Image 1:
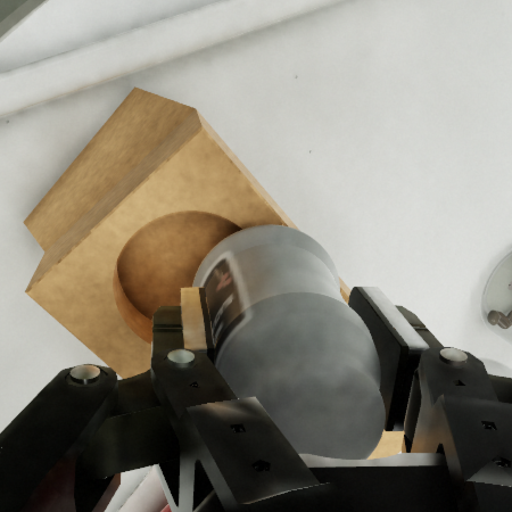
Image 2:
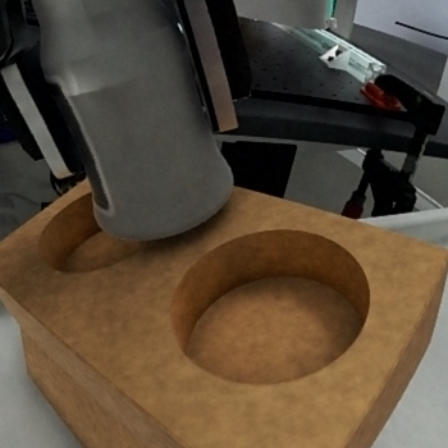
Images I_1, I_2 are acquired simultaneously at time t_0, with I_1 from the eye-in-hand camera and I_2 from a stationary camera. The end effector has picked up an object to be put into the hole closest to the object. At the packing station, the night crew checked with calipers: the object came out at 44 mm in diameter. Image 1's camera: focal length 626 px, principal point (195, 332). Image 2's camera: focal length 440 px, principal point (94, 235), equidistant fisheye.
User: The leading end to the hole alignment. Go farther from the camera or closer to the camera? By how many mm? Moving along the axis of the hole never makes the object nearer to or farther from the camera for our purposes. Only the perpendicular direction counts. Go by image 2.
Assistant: 6.0 mm farther

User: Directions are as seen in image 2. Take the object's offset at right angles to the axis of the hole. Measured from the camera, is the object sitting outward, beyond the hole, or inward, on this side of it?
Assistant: Inward
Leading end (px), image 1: (264, 295)
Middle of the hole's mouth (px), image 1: (190, 286)
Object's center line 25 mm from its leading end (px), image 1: (279, 332)
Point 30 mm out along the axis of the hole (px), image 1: (194, 330)
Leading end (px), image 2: (163, 195)
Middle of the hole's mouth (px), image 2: (102, 222)
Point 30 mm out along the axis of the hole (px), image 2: (65, 143)
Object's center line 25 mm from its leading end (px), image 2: (138, 123)
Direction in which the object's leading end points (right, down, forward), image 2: [0.35, 0.77, 0.53]
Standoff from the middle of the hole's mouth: 4.4 mm
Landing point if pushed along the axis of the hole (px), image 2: (167, 207)
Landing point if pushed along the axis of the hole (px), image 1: (262, 289)

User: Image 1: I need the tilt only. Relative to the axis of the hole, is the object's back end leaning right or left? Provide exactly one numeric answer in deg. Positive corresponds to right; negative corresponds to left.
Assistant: 1

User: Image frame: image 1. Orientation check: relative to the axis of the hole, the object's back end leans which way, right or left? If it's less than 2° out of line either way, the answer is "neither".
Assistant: neither

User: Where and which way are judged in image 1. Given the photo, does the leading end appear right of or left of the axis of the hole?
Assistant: Right

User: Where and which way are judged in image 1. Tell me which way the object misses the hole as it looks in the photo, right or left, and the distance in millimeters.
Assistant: Right, 21.0 millimeters
